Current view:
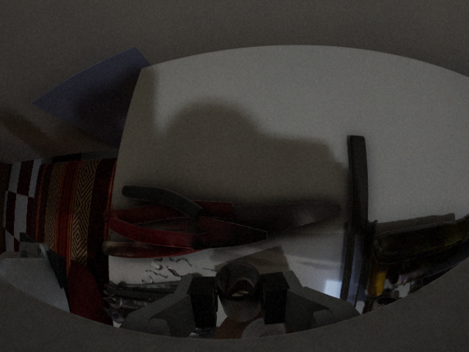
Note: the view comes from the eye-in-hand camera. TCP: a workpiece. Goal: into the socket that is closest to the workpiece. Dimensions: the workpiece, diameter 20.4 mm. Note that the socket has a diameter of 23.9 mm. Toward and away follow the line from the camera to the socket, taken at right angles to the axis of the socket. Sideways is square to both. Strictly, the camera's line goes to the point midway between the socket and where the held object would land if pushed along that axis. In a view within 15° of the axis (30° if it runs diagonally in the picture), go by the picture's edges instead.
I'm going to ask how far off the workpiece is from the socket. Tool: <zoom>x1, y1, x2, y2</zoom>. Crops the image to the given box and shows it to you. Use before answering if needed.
<zoom>180, 222, 310, 352</zoom>
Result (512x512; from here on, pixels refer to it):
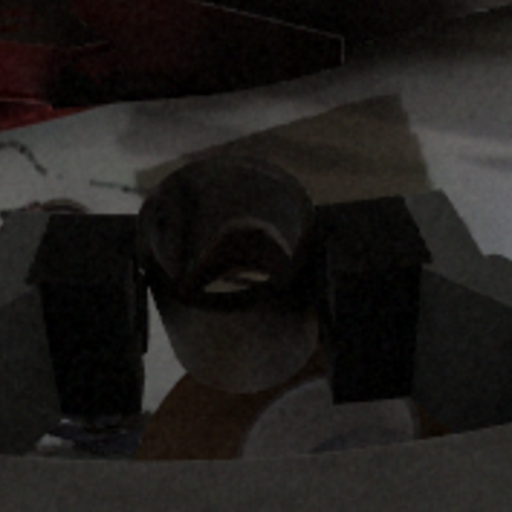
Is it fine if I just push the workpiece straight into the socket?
No. Tilt the workpiece's rear end 9 deg left and 20 deg to the far side, pivoting on its leading end. Move the workpiece 14 mm to the near side. Then guide it straight in.
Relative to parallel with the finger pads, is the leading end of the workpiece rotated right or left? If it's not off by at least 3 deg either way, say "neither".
right
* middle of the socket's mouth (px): [325, 445]
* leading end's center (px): [244, 326]
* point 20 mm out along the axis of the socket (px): [274, 369]
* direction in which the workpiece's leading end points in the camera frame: [0.11, 0.88, 0.47]
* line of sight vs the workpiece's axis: 26 deg
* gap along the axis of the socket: 15 mm
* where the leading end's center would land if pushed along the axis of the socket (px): [283, 384]
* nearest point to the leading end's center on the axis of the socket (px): [287, 389]
